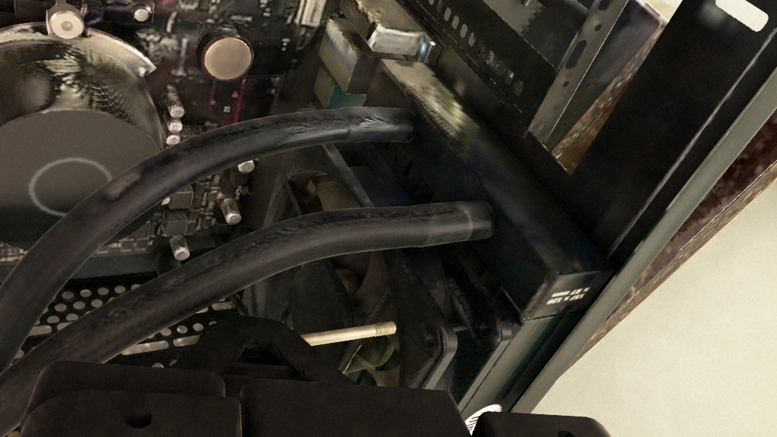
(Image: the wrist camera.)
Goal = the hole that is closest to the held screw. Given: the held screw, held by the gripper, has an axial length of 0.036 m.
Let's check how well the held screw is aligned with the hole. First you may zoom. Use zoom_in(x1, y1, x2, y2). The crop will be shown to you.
zoom_in(280, 230, 470, 420)
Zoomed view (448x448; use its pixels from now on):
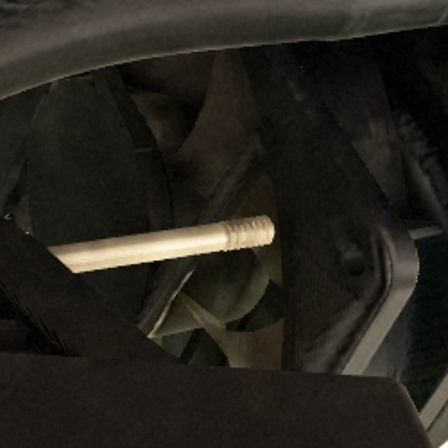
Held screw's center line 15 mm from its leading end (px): (154, 246)
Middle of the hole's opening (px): (354, 260)
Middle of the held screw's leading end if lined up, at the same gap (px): (264, 277)
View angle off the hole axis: 55.9°
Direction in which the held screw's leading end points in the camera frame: [0.86, -0.04, 0.51]

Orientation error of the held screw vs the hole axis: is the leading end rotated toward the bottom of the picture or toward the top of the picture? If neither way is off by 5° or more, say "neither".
neither

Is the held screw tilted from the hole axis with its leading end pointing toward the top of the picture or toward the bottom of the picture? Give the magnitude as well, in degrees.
1.2° down
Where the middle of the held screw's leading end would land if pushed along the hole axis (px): (359, 213)

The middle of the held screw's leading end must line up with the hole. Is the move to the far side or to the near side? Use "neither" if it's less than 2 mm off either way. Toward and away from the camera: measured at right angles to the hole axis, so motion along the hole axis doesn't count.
Far side

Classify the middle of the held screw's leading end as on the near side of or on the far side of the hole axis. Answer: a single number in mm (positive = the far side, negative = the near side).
-2.9
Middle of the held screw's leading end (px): (269, 229)

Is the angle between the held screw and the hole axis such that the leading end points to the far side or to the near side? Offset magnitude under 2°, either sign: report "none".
none
